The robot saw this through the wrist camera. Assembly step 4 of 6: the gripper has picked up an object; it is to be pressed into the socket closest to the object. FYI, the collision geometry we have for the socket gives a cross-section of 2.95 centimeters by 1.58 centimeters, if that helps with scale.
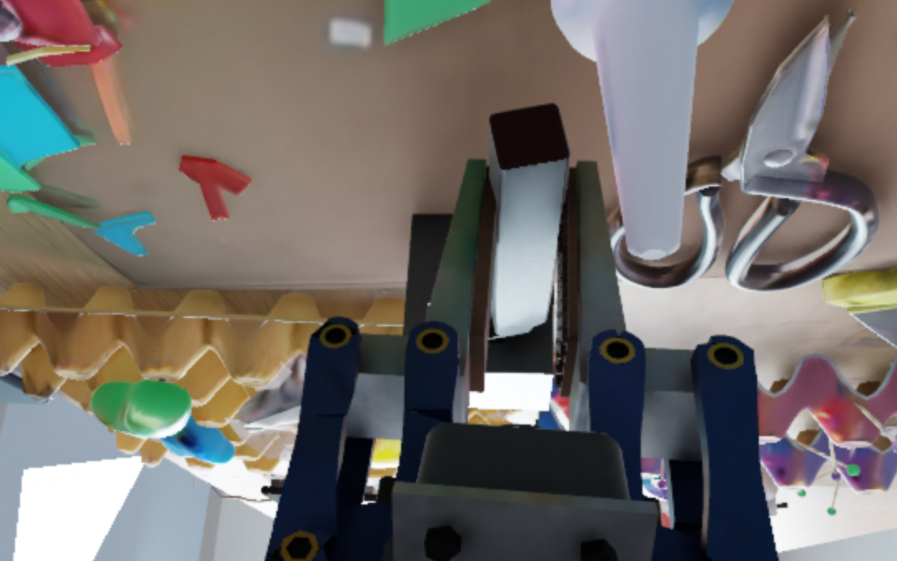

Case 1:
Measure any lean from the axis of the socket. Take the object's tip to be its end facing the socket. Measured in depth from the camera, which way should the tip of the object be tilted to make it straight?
Toward the camera
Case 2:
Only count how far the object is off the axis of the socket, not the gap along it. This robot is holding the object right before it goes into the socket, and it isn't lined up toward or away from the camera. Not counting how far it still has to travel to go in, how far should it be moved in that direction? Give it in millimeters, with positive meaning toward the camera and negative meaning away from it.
-2.2 mm
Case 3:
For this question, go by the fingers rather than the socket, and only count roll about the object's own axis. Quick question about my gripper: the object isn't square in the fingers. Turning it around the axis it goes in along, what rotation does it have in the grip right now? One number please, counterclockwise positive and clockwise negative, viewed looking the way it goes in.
14.8°
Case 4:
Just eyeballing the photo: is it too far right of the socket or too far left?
It's too far right.
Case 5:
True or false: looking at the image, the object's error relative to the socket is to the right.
True
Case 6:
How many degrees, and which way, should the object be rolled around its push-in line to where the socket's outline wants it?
13.4° clockwise.
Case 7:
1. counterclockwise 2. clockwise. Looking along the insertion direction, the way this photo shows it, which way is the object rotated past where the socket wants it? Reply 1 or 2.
1
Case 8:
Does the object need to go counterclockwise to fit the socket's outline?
No
